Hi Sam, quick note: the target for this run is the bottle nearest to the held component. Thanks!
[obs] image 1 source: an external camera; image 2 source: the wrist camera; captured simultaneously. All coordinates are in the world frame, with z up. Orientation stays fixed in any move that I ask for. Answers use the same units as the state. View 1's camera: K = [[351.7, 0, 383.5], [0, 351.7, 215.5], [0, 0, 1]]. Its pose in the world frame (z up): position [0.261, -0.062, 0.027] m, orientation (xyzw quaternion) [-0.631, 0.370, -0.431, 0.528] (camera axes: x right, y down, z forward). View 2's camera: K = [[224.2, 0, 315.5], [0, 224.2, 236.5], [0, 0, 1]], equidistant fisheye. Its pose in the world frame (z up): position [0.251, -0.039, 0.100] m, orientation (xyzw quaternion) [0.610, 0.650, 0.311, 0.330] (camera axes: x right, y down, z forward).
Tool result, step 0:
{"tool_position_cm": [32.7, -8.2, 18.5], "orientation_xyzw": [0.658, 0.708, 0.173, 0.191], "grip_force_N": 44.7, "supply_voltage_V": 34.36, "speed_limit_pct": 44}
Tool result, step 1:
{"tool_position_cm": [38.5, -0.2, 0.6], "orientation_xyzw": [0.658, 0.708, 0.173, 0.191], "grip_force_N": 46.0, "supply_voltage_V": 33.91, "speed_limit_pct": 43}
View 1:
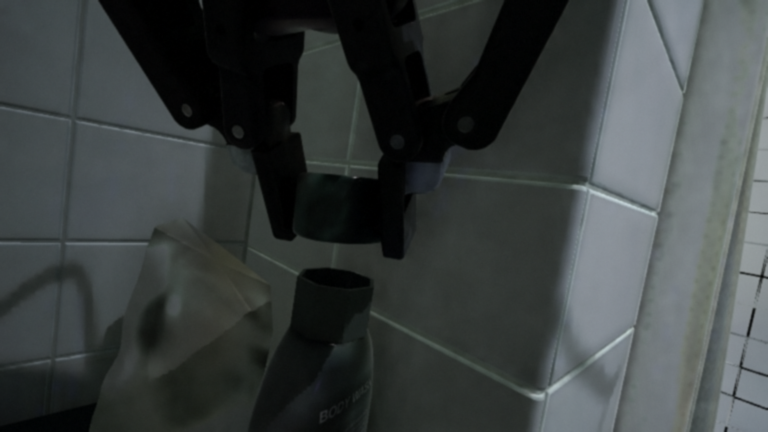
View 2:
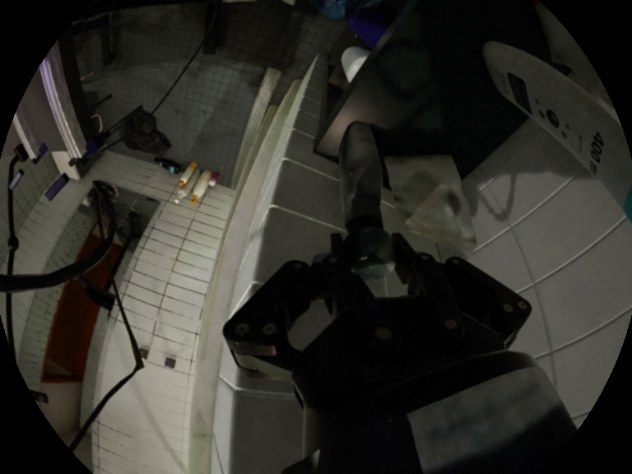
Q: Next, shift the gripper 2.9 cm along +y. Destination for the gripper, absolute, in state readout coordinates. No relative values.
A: [38.5, 2.7, 0.6]
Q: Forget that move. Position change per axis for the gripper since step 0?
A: [5.8, 8.0, -17.9]
